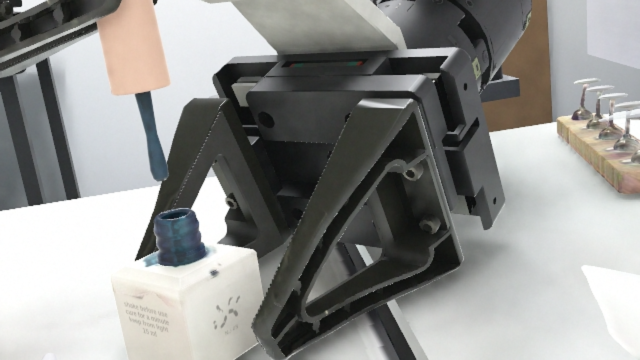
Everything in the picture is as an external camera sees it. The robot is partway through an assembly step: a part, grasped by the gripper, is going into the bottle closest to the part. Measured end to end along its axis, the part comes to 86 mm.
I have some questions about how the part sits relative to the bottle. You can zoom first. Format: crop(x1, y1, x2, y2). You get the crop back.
crop(50, 60, 260, 270)
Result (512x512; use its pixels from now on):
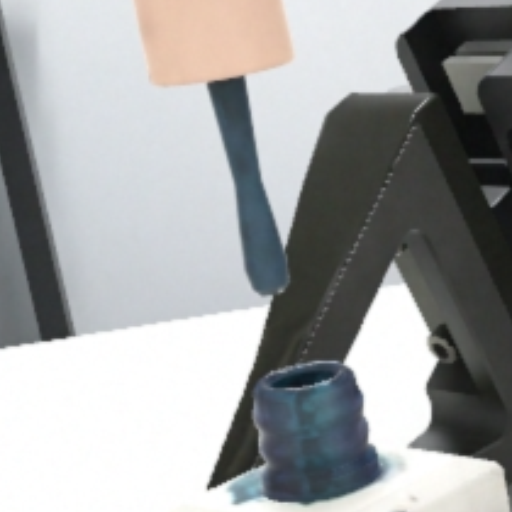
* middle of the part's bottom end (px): x=272, y=293
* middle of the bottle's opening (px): x=302, y=376
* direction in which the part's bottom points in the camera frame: [0.15, 0.96, 0.25]
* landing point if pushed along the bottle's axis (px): x=288, y=377
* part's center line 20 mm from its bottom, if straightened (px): x=237, y=116
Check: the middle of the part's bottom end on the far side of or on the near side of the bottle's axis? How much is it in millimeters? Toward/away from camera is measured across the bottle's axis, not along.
1 mm to the far side
